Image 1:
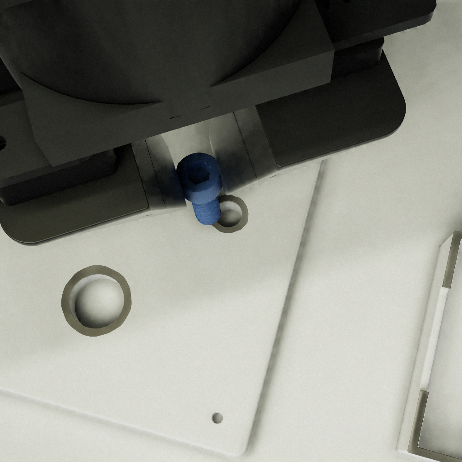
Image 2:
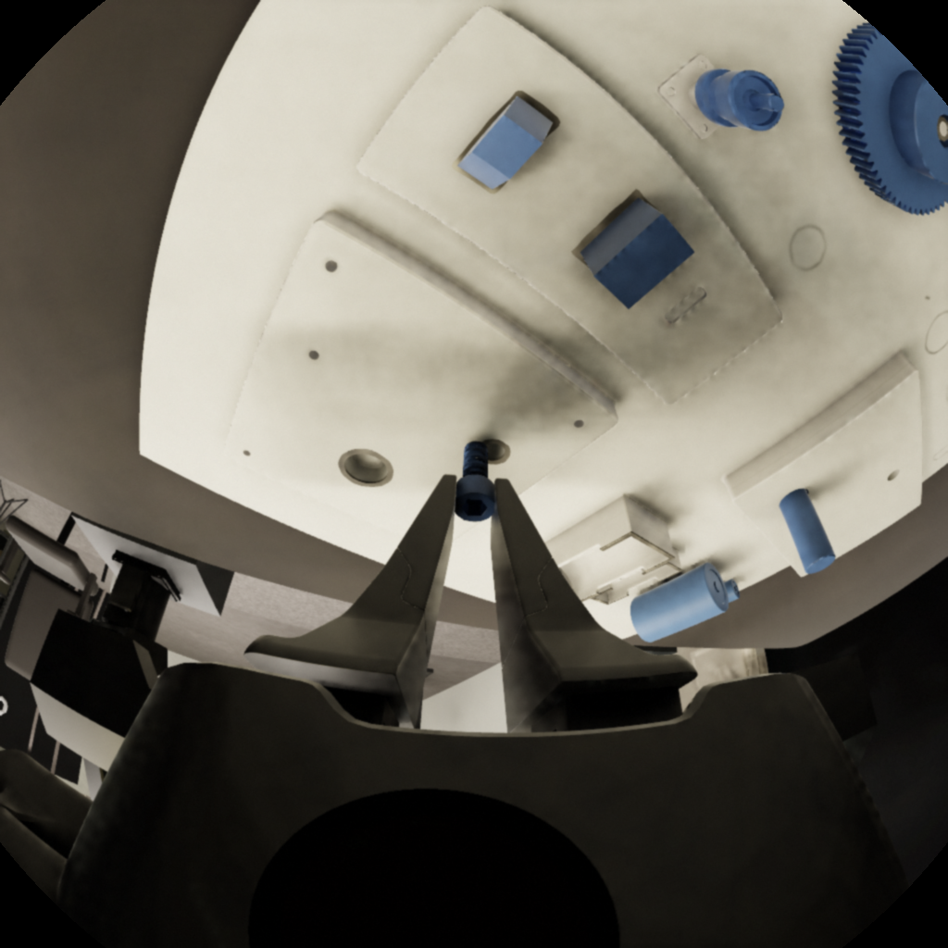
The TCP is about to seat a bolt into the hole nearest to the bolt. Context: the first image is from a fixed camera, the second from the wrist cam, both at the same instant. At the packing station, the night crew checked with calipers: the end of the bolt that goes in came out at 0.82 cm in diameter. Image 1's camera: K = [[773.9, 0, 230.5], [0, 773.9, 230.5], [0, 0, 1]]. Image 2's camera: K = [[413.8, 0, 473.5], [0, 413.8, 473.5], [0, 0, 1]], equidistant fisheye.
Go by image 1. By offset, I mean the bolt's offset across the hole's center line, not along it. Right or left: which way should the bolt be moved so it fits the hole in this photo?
right
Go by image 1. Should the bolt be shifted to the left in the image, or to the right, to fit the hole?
It should be shifted to the right.
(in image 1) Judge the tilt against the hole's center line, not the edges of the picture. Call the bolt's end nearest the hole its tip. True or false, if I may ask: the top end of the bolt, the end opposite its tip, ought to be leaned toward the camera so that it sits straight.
True
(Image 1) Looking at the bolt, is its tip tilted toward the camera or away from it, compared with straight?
toward
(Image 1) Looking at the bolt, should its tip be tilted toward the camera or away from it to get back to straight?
away
